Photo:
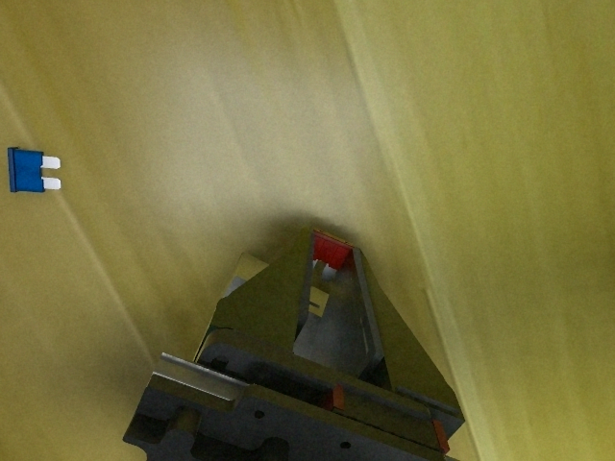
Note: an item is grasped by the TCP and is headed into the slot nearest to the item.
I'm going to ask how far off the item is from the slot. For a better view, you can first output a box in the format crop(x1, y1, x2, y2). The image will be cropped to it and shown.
crop(250, 200, 380, 330)
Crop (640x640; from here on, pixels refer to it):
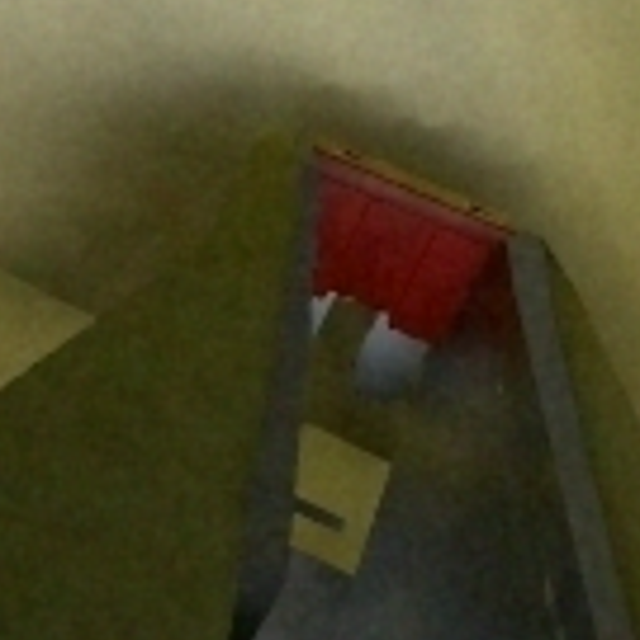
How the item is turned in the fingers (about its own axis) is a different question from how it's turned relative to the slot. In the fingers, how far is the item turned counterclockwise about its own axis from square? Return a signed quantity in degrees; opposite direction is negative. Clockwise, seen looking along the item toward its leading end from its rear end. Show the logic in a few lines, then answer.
Across its leading end, its midline runs from (247, 346) to (395, 408)
Square in the fingers, that would run from (247, 348) to (394, 406)
So it's rolled about 3° clockwise
Answer: -3
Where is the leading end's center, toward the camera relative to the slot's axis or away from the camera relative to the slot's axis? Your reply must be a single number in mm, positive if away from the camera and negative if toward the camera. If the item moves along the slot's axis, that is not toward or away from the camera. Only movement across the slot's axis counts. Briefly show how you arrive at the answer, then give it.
Leading end at (321, 377), slot at (257, 484)
Gap along the axis ≈ 12.2 mm
Pushed straight in, it lands at (253, 489)
Its miss has a component of 6.7 px toward the camera
Scale that way ≈ 3.97 px/mm
Offset = 6.7 / 3.97 = 1.7 mm
Answer: -1.7
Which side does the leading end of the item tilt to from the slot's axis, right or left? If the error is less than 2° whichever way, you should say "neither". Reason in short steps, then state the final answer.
Leading end at (321, 377)
10 mm back along its center line: (369, 278)
If it were straight, that would be at (378, 283)
The difference has a component of 10.3 px left
At about 11.57 px/mm, that's 10.3 / 11.57 = 0.9 mm
Its rear end leans asin(0.9 / 10) = 5° that way, so its leading end points right
Answer: right
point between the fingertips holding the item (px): (346, 303)
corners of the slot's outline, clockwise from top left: (164, 429), (347, 519), (350, 539), (164, 448)
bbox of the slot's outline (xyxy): [164, 429, 350, 539]
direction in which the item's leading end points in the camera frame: [-0.41, 0.89, 0.22]
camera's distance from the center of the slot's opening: 18.4 cm
